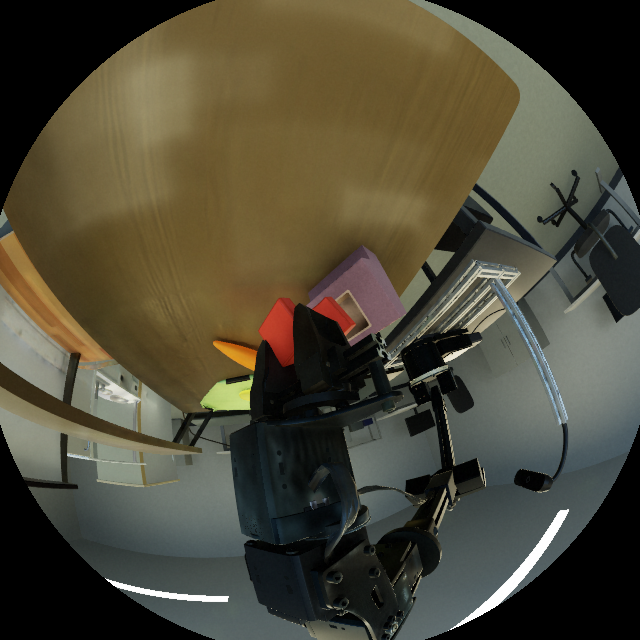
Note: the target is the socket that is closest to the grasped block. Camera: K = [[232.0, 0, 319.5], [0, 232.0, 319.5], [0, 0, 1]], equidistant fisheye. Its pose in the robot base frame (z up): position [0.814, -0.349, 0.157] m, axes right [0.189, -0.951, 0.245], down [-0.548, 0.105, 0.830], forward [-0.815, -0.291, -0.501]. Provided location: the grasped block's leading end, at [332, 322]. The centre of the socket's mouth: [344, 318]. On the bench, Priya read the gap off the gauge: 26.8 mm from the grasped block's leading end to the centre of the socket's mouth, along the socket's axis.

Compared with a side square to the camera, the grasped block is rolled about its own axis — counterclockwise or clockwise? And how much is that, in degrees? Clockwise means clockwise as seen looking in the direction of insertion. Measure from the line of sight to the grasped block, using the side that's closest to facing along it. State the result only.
Counterclockwise, 32.7°
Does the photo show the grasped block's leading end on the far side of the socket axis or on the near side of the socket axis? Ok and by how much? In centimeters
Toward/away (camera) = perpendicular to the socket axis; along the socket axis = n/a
Near side, 0.4 cm
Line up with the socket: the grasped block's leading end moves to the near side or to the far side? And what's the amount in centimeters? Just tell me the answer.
Far side, 0.4 cm
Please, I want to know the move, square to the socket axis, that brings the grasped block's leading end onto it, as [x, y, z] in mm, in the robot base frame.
[-2.7, 2.3, -1.2]
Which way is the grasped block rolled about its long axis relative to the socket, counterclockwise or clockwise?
Counterclockwise
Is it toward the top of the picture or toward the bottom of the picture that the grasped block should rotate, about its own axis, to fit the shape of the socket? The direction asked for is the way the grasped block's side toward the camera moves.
Down
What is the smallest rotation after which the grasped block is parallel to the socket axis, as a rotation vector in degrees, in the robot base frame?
[3, -2, 0]
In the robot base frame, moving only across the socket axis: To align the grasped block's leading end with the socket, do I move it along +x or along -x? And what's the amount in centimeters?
-x, 0.3 cm
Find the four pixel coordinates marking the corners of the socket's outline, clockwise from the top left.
[321, 313], [348, 291], [369, 325], [340, 344]
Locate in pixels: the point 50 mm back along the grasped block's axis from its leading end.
[289, 332]
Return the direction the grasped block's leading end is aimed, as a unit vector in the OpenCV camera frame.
[0.57, -0.10, 0.81]
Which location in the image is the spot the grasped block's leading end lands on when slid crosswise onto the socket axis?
[328, 323]
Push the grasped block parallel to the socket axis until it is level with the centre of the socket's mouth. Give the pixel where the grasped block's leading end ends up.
[348, 317]
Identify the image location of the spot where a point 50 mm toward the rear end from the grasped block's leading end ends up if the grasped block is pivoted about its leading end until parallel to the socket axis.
[290, 336]
